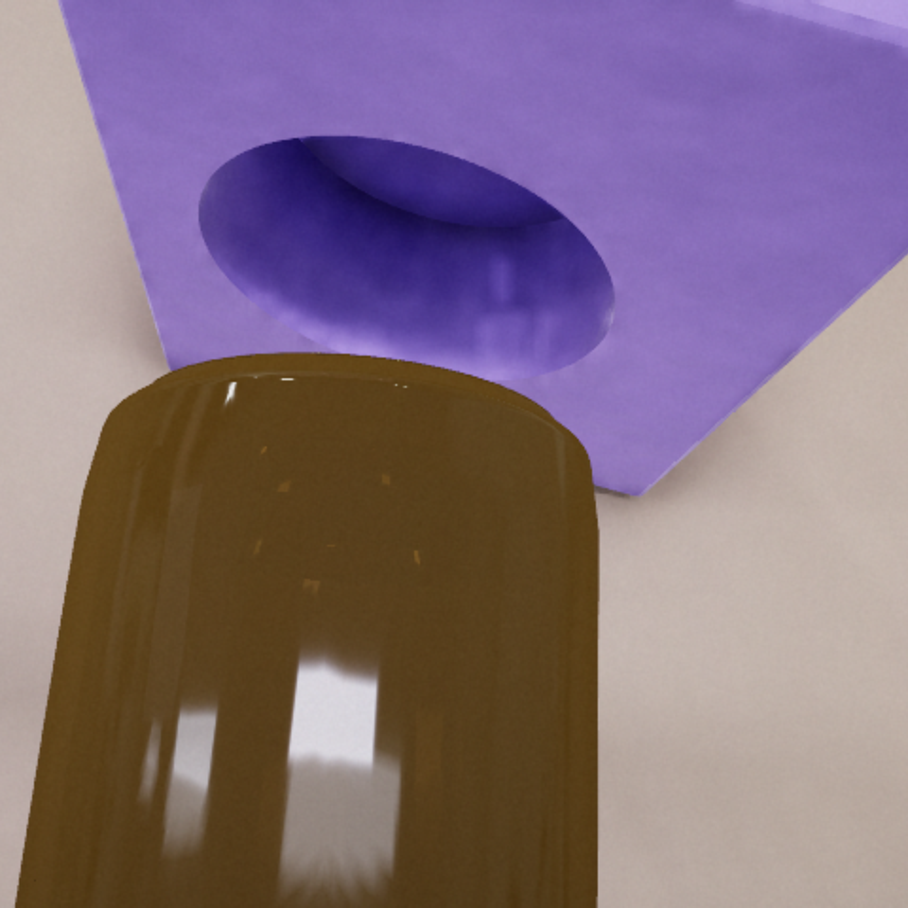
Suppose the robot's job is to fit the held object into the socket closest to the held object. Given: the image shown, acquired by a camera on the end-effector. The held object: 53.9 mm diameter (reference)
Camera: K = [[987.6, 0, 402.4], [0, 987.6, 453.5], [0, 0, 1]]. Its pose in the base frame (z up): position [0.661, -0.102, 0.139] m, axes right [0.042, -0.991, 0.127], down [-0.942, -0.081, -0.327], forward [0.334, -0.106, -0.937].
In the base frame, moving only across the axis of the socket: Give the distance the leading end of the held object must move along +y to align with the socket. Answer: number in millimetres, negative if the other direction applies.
-1
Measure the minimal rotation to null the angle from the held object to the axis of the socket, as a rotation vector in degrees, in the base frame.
[1, 3, -11]
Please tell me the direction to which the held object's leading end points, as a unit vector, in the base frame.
[1.00, -0.02, 0.06]
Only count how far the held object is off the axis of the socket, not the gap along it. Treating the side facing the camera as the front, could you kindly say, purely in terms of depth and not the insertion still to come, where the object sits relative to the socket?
In front of it
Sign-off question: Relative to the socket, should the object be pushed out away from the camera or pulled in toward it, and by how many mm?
Out away from the camera, 12 mm
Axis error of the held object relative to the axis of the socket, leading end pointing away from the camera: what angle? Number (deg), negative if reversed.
-3
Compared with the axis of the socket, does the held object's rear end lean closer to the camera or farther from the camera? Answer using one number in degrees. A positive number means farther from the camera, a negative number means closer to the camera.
3
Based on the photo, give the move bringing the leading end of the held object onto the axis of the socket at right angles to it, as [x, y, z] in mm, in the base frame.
[-0.2, -0.8, -12.0]
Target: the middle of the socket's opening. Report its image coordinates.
[403, 280]
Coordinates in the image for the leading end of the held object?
[351, 431]
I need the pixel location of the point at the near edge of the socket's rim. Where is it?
[441, 151]
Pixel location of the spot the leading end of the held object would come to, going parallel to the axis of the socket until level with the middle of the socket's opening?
[409, 228]
